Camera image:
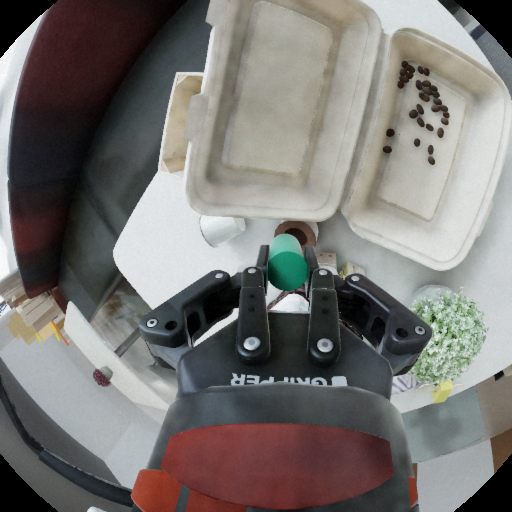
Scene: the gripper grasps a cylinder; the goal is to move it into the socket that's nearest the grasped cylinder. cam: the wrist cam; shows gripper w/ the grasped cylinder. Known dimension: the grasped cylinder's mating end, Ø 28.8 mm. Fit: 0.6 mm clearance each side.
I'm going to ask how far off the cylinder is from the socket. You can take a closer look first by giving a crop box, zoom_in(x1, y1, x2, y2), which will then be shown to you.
zoom_in(190, 170, 330, 310)
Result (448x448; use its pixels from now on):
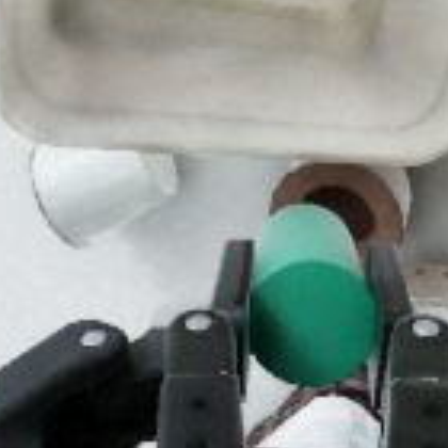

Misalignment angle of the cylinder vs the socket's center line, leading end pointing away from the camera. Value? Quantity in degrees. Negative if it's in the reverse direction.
15

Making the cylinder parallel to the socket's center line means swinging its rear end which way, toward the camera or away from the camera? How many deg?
away, 15 degrees

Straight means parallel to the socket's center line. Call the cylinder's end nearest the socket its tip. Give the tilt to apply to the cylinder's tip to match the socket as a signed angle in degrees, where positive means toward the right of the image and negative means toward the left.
+8°

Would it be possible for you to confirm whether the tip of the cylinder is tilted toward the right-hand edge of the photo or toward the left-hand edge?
It is tilted toward the left-hand edge.

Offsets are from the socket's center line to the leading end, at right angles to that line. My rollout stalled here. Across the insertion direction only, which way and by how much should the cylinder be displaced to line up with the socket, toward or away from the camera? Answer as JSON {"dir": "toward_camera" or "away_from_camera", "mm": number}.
{"dir": "away_from_camera", "mm": 10.6}

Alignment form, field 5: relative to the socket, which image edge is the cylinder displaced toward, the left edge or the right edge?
Left edge
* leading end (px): (304, 252)
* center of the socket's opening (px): (334, 225)
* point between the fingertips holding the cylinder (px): (309, 278)
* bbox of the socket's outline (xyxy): [294, 185, 375, 263]
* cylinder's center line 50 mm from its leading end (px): (308, 307)
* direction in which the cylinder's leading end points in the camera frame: [0.11, -0.28, 0.96]
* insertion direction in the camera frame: [0.32, -0.44, 0.84]
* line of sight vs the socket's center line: 25 degrees

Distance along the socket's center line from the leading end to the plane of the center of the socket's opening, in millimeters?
Unclear at this size: roughly 31 to 57 mm. A closer look would help.
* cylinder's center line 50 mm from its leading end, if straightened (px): (258, 343)
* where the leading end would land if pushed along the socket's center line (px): (333, 194)
